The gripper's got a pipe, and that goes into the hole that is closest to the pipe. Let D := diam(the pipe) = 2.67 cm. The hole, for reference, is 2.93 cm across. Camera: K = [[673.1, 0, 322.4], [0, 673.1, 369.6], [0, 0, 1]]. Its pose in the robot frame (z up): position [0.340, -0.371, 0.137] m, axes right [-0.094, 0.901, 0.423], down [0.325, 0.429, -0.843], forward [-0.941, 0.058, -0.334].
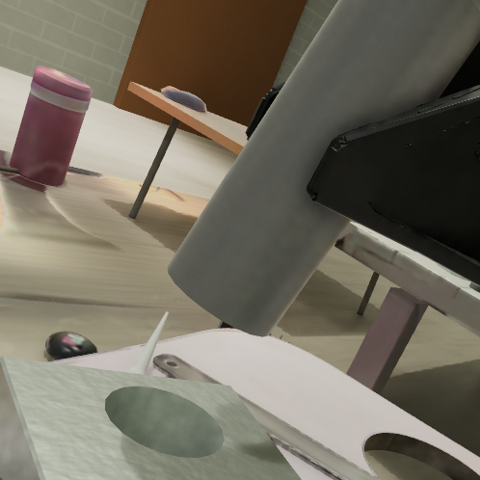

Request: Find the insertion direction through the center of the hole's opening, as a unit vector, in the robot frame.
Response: [0.00, 0.00, -1.00]

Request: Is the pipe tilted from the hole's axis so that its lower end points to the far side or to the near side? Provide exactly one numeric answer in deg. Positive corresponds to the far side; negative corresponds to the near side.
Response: -2

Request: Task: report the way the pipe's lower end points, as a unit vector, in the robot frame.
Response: [0.06, -0.18, -0.98]

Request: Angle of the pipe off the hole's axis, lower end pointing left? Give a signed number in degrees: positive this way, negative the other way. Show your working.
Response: Lower end at x=220, y=299
50 mm back along its center line: x=353, y=104
If it were straight, that would be at x=313, y=78
The difference has a component of 46.6 px right
At about 5.03 px/mm, that's 46.6 / 5.03 = 9.3 mm
Its rear end leans asin(9.3 / 50) = 11° that way, so its lower end points left
So: 11

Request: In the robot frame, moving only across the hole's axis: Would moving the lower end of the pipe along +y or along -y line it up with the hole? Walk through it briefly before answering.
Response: Move right ≈ -0.6 mm, along [-0.13, 0.99, 0.00]
Move to the far side ≈ 0.0 mm, along [-0.99, -0.13, 0.00]
y: -0.6 × 0.99 + 0.0 × -0.13 = -0.6 mm
So: -y
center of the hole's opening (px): x=166, y=420
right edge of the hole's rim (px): x=223, y=442
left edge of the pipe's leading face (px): x=167, y=265
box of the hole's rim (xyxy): [105, 386, 223, 457]
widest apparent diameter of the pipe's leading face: 122 px
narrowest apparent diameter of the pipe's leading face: 31 px
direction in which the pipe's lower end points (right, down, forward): [-0.58, 0.77, 0.26]
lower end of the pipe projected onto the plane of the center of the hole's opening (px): x=168, y=421
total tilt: 11°
